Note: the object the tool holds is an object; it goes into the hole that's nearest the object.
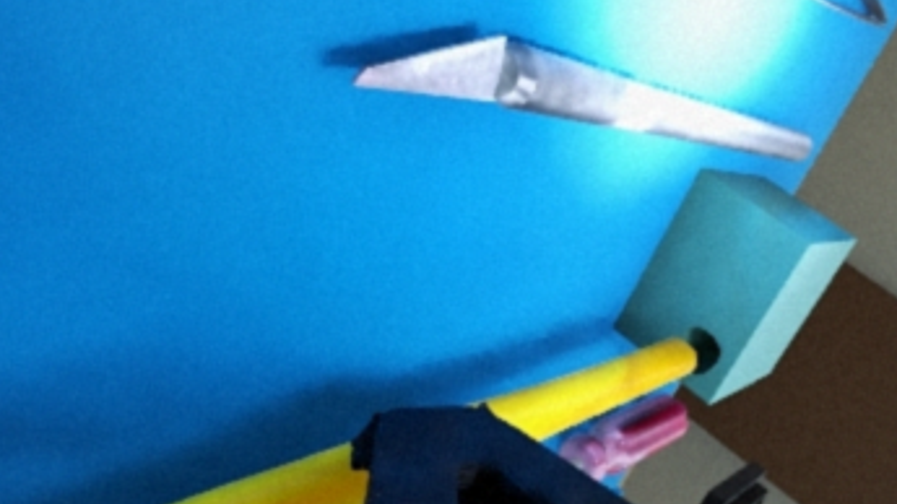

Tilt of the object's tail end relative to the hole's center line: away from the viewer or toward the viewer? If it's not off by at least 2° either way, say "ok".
Away
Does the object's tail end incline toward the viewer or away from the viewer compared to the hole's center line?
Away
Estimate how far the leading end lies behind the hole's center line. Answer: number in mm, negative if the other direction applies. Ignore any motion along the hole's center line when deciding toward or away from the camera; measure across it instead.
0
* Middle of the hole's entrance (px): [697, 350]
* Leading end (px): [685, 353]
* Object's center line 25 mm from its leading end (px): [609, 383]
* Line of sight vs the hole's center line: 27°
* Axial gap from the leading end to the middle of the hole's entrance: 6 mm
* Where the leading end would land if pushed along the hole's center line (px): [697, 349]
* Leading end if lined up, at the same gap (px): [684, 355]
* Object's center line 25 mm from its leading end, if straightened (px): [626, 374]
